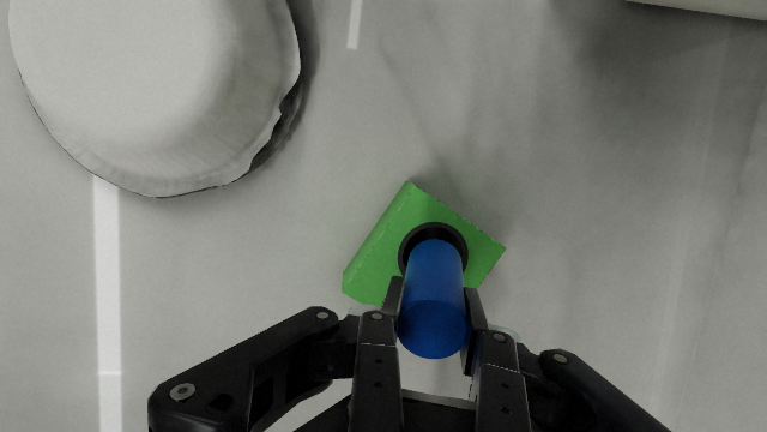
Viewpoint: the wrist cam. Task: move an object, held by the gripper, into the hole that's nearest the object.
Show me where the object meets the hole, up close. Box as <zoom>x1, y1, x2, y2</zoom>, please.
<zoom>360, 170, 550, 360</zoom>
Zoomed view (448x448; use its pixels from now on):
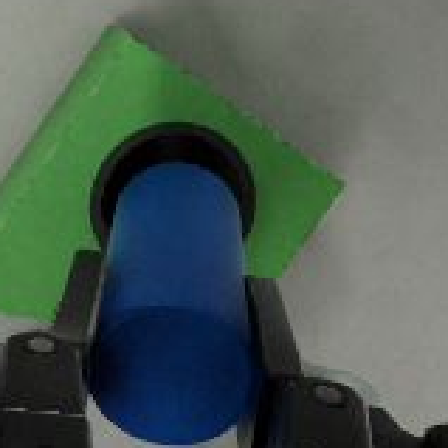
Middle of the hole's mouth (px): (173,204)
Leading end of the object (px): (176,218)
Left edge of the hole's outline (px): (101,206)
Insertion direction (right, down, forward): [-0.09, -0.17, 0.98]
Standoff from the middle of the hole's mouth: 0.0043 m
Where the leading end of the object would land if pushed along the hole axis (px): (172,213)
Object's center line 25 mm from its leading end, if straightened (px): (203,254)
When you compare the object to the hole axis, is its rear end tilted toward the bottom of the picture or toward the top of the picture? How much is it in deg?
9° down
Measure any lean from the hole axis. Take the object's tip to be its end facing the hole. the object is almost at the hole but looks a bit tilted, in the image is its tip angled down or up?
its tip is angled up.
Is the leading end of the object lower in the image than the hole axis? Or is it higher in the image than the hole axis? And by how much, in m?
0.0021 m lower
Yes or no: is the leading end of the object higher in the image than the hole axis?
No
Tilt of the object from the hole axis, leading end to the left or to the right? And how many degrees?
14° right
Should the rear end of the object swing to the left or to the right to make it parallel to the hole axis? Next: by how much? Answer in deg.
14° right
